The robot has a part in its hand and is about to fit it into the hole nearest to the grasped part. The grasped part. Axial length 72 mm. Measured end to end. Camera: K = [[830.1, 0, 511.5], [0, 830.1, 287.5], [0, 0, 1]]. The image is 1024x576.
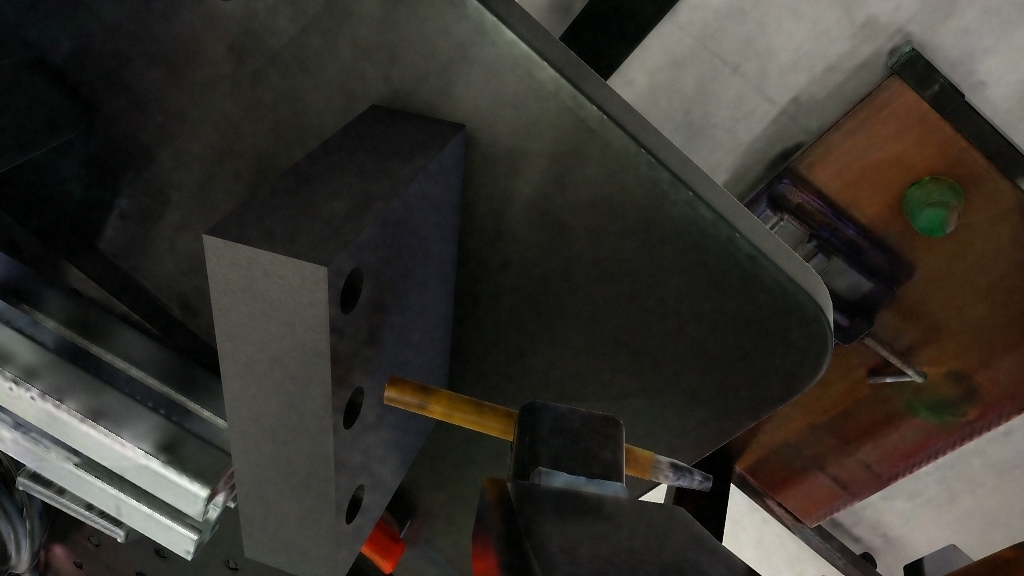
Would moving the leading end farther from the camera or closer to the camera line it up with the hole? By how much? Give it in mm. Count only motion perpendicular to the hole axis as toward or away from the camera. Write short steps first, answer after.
Leading end at (384,387), hole at (353,407)
Gap along the axis ≈ 6.4 mm
Pushed straight in, it lands at (357,379)
Its miss has a component of 4.8 px closer to the camera
Scale that way ≈ 1.55 px/mm
Offset = 4.8 / 1.55 = 3.1 mm
Final answer: farther, 3.1 mm
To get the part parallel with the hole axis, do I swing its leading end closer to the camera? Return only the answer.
no
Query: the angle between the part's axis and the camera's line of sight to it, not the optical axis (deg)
79 deg
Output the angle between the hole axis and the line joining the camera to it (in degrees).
70 deg
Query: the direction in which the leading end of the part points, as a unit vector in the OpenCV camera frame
[-0.96, -0.27, 0.08]
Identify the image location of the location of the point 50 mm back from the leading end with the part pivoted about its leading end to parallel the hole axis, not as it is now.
(607,453)
